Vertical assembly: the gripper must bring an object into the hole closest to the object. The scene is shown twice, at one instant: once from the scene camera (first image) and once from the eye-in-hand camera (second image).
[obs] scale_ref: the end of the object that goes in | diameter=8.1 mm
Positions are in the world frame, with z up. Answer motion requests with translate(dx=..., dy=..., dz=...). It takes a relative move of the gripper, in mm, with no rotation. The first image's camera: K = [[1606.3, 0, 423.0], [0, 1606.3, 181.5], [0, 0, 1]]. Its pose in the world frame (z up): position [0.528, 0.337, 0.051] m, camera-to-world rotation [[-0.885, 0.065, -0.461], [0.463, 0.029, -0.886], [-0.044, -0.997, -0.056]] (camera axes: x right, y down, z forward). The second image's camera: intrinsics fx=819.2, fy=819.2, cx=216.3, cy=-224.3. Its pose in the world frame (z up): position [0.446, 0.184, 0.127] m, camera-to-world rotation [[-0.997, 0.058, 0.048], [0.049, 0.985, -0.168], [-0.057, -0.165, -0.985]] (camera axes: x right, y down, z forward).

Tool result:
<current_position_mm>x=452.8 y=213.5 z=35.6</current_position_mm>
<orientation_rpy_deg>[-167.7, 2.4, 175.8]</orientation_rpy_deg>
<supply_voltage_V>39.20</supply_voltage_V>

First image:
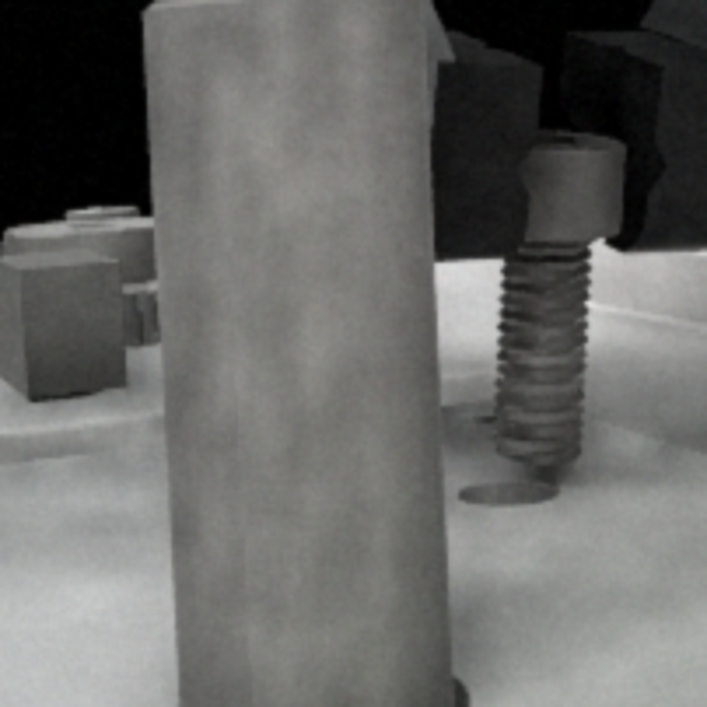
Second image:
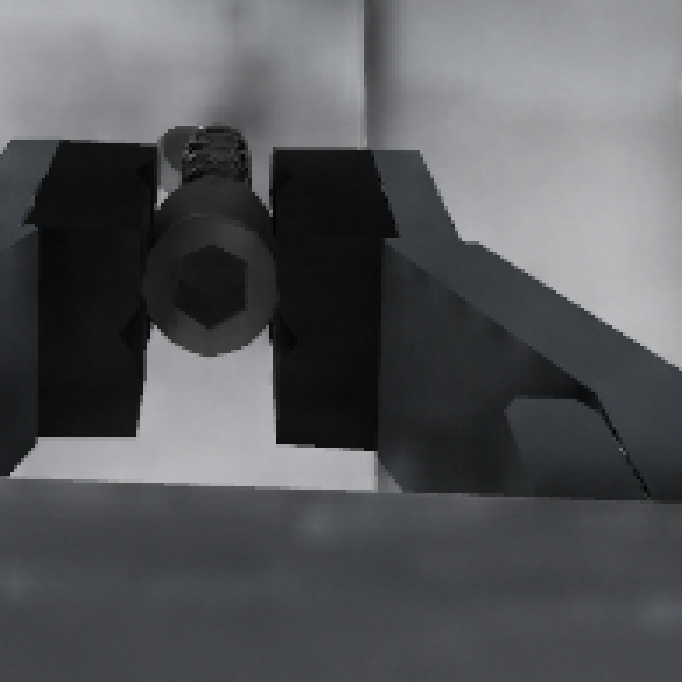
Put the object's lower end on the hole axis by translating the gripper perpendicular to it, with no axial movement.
translate(dx=4.0, dy=1.5, dz=0.0)

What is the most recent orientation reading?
[-167.7, 2.4, 175.8]

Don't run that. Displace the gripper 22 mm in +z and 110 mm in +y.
translate(dx=0.0, dy=110.0, dz=22.0)
